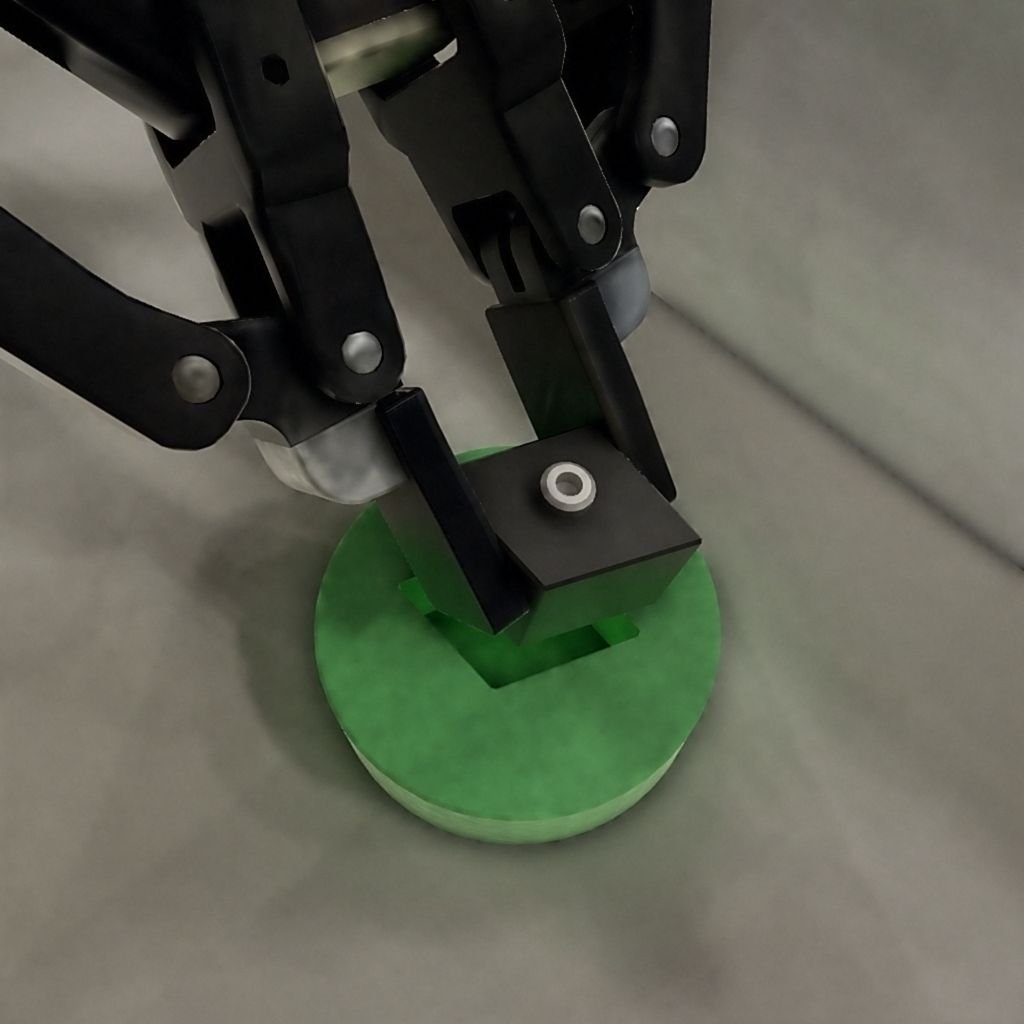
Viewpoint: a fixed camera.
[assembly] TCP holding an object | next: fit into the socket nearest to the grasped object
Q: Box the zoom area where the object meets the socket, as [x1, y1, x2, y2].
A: [260, 320, 740, 800]
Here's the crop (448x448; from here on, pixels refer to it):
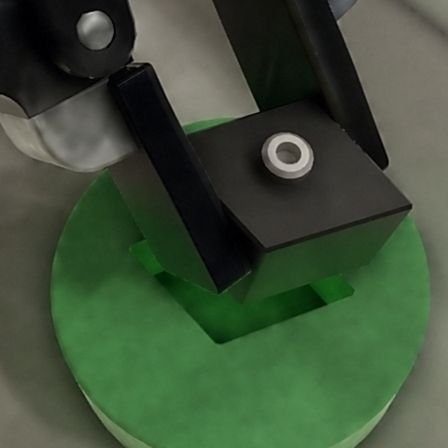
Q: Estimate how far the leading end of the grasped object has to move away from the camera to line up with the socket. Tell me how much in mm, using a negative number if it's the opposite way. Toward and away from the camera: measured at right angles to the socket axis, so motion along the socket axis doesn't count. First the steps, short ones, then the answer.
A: Leading end at (262,237), socket at (240,269)
Gap along the axis ≈ 9.6 mm
Pushed straight in, it lands at (260,259)
Its miss has a component of 10.7 px away from the camera
Scale that way ≈ 4.79 px/mm
Offset = 10.7 / 4.79 = 2.2 mm
Final answer: -2.2
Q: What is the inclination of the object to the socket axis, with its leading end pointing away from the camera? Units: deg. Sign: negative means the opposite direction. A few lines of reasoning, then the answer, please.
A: Leading end at (262,237)
20 mm back along its center line: (283,187)
If it were straight, that would be at (265,180)
The difference has a component of 5.8 px toward the camera
At about 5.41 px/mm, that's 5.8 / 5.41 = 1.1 mm
Its top leans asin(1.1 / 20) = 3° that way, so its leading end points away from the camera
Final answer: 3
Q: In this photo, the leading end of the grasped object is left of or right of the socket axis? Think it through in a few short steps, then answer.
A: Leading end at (262,237), socket at (240,269)
Gap along the axis ≈ 9.6 mm
Pushed straight in, it lands at (260,259)
Its miss has a component of 20.2 px right
Scale that way ≈ 5.25 px/mm
Offset = 20.2 / 5.25 = 3.8 mm
Final answer: right
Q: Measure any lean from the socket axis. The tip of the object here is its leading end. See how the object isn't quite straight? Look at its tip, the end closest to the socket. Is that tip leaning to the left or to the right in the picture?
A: Left
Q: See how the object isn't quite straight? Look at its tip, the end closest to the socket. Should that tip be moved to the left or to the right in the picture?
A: Right
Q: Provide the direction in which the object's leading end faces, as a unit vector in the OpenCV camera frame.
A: [-0.14, 0.46, 0.88]
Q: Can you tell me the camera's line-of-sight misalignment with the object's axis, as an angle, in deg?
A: 25°
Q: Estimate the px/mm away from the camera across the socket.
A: 4.8
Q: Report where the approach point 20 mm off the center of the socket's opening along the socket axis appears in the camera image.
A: (240,220)
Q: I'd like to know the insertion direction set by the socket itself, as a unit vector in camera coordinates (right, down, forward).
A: [0.00, 0.52, 0.86]
